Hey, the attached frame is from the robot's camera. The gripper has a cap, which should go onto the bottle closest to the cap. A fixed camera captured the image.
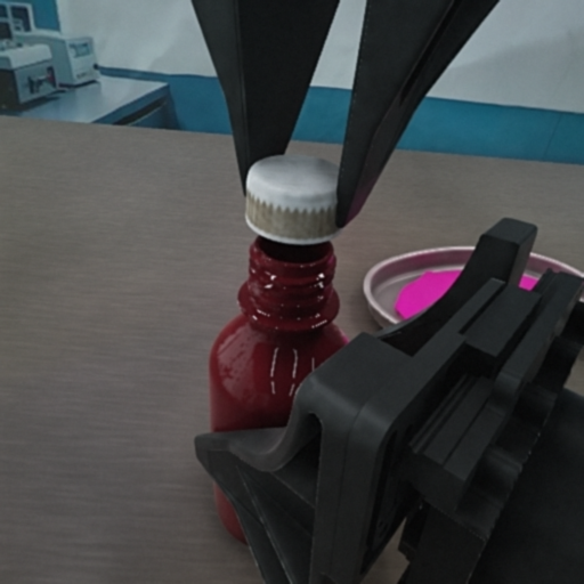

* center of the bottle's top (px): (294, 244)

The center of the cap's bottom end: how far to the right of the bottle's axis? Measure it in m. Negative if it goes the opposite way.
-0.0003

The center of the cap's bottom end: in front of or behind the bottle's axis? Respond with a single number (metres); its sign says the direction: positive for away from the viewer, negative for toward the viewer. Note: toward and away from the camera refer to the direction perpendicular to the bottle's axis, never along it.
+0.0053

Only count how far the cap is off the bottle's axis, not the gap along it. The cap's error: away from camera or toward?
Away from the camera.

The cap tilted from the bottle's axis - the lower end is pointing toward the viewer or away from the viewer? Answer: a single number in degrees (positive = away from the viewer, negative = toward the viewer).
+1
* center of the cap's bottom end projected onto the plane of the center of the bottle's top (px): (294, 236)
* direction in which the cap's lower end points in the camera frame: [-0.07, 0.80, 0.60]
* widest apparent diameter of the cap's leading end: 99 px
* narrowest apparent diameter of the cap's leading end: 47 px
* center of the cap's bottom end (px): (295, 219)
